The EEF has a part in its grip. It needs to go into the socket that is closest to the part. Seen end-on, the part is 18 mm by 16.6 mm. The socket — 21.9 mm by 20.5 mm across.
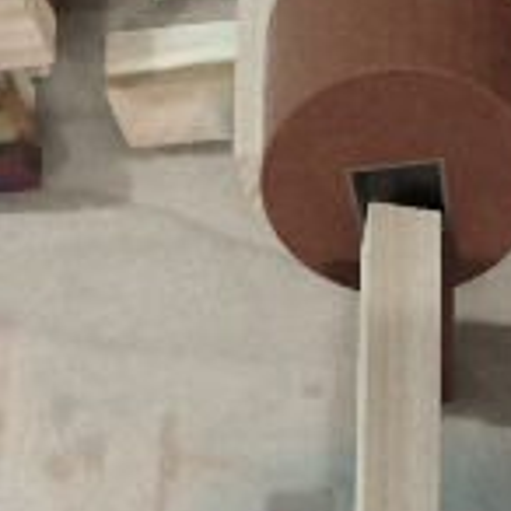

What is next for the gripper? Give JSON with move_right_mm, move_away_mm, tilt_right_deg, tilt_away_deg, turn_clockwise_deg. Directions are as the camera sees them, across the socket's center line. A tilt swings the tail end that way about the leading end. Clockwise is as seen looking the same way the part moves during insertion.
{"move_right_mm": -0.1, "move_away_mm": -0.3, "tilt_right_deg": 0, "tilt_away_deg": 0, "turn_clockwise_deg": -18}

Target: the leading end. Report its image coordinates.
[400, 231]

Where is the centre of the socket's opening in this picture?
[400, 201]

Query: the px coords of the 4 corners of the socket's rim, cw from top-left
[350, 172], [439, 162], [446, 227], [364, 236]

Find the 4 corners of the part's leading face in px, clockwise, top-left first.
[369, 200], [441, 211], [427, 260], [360, 250]

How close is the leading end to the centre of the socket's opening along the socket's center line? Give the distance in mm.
8.3 mm

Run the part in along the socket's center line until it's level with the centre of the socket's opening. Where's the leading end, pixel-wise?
[400, 202]
